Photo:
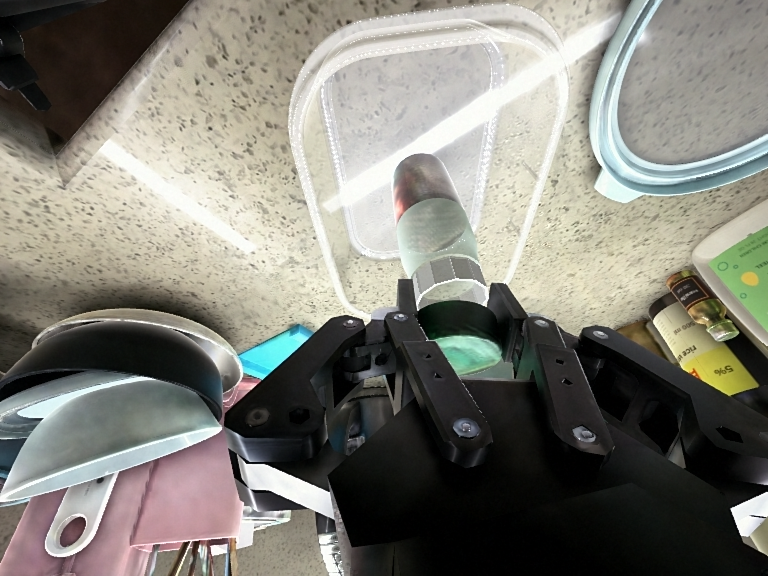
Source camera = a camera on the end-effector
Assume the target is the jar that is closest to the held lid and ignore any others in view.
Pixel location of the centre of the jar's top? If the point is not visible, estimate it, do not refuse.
(451, 302)

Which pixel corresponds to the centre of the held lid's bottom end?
(451, 325)

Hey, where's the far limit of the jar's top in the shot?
(456, 321)

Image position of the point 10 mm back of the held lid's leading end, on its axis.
(453, 343)

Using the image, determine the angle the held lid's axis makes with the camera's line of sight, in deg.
58

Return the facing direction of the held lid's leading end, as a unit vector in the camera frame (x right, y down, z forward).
[0.04, -0.79, 0.61]

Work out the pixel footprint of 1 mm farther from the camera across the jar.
1.2

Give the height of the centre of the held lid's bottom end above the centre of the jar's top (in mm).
10.4

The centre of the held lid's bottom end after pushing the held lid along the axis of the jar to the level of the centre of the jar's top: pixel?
(447, 307)

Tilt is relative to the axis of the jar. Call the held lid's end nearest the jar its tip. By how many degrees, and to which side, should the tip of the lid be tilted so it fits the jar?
8° to the left

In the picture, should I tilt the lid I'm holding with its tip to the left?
Yes

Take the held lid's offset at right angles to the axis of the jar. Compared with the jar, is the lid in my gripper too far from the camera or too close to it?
It's too far from the camera.

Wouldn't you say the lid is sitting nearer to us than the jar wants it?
No

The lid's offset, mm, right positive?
-2.7 mm

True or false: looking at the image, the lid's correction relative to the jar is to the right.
True
